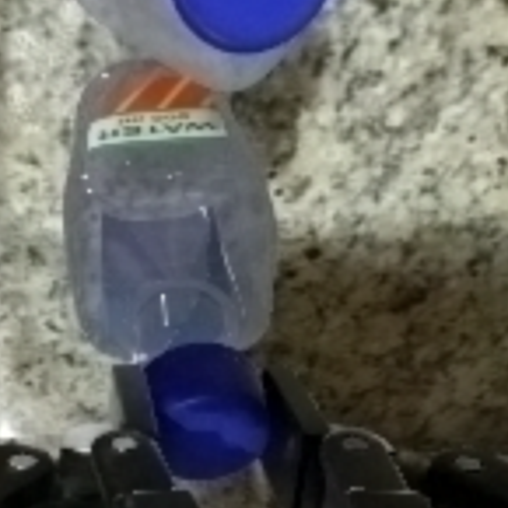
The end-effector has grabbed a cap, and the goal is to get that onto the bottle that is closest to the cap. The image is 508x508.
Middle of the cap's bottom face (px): [197, 389]
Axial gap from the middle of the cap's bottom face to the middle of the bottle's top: 11.8 mm
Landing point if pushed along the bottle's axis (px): [193, 361]
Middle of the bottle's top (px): [185, 362]
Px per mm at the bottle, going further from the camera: 3.1
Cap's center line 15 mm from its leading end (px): [204, 434]
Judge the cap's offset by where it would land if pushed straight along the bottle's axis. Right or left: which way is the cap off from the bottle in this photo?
It's off to the right.
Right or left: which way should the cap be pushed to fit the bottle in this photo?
It should be pushed to the left.
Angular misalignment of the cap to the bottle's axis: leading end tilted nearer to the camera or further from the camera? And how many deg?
Nearer, 3.9°
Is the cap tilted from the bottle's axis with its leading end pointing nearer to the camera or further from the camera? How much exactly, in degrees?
Nearer, 3.9°
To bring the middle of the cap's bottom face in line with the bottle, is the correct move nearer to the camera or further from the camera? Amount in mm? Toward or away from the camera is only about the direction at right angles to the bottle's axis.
0.0 mm
